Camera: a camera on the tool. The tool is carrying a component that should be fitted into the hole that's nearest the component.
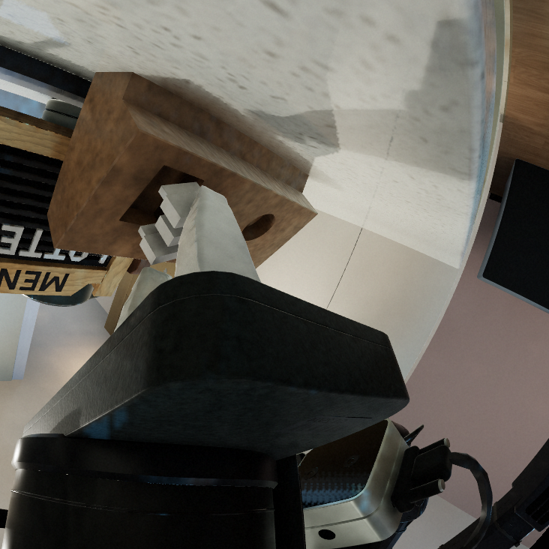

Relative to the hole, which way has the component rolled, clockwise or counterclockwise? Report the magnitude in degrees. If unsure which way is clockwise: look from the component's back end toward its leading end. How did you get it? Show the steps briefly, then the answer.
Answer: Across its leading end, its midline runs from (148, 209) to (182, 204)
Matched to the hole, that would run from (151, 204) to (179, 208)
So it's rolled about 17° counterclockwise
Final answer: 17 degrees counterclockwise

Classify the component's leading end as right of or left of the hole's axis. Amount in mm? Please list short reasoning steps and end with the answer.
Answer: Leading end at (166, 206), hole at (162, 200)
Gap along the axis ≈ 3.6 mm
Pushed straight in, it lands at (163, 200)
Its miss has a component of 0.9 px right
Scale that way ≈ 2.38 px/mm
Offset = 0.9 / 2.38 = 0.4 mm
Final answer: 0.4 mm right

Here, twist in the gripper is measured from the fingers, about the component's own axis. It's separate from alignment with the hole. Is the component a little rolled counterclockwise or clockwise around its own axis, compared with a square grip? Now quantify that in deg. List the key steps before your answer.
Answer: Across its leading end, its midline runs from (148, 209) to (182, 204)
Square in the fingers, that would run from (149, 207) to (181, 206)
So it's rolled about 9° counterclockwise
Final answer: 9 degrees counterclockwise

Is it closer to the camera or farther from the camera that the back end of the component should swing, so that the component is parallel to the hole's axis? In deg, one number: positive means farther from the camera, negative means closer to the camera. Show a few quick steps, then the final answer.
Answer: Leading end at (166, 206)
10 mm back along its center line: (178, 225)
If it were straight, that would be at (175, 224)
The difference has a component of 1.7 px farther from the camera
At about 1.35 px/mm, that's 1.7 / 1.35 = 1.3 mm
Its back end leans asin(1.3 / 10) = 7° that way, so its leading end points closer to the camera
Final answer: -7

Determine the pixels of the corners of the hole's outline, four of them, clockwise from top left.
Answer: (164, 164), (205, 180), (160, 229), (118, 220)

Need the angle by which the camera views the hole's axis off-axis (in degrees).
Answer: 52
